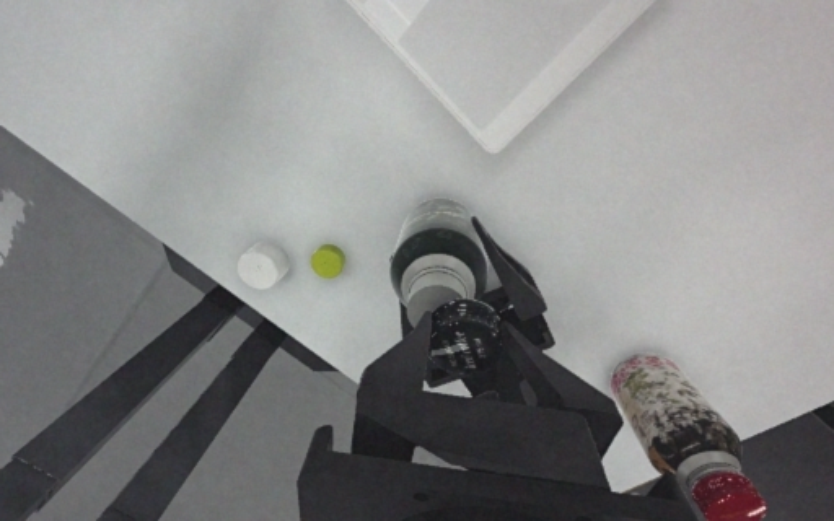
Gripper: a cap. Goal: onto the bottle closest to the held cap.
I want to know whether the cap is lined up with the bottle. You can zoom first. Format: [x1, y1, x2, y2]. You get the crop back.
[350, 210, 570, 430]
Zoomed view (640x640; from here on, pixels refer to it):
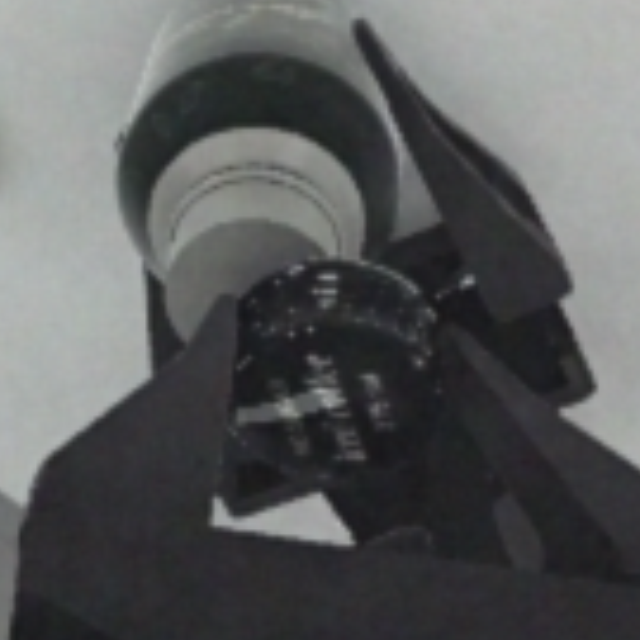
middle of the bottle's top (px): (253, 297)
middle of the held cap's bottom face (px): (329, 332)
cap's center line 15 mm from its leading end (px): (332, 392)
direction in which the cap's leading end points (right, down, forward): [0.07, -0.56, 0.83]
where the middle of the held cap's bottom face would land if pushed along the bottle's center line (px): (328, 319)

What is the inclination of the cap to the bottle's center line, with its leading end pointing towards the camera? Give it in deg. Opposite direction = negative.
9.6

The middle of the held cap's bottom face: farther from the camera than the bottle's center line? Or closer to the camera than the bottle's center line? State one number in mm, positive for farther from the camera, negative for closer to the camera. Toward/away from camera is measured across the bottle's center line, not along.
5

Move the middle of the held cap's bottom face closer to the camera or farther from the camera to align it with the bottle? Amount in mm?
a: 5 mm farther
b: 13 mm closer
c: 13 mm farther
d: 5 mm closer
d
